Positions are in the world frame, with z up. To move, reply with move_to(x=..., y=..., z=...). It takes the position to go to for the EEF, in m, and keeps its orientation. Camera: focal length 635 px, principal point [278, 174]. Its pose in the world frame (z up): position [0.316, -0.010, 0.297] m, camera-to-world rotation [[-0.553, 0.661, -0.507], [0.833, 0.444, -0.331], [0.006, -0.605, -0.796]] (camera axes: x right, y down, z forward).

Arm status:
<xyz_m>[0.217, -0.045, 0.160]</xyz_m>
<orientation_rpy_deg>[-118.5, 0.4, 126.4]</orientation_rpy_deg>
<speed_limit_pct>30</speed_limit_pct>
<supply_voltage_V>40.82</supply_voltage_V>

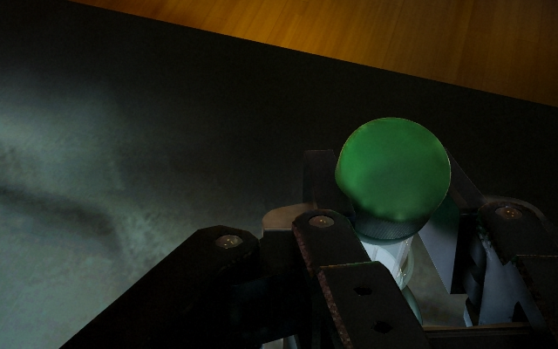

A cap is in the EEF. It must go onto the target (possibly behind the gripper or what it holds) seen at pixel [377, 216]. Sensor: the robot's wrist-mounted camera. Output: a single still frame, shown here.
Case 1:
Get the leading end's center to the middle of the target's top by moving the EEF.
move_to(x=0.218, y=-0.044, z=0.154)

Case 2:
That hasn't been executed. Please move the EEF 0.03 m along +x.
move_to(x=0.247, y=-0.045, z=0.160)
